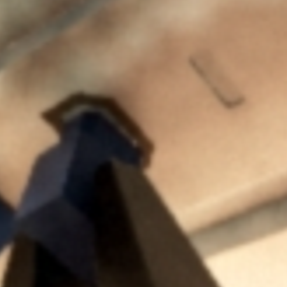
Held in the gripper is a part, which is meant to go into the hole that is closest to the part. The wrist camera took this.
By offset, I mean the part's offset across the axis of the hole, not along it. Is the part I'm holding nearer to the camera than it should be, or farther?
It's nearer than it should be.

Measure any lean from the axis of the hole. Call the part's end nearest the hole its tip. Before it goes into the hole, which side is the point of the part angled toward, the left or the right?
It's angled toward the right.

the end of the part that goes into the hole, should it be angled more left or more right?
left

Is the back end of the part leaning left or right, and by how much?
Left, 2°
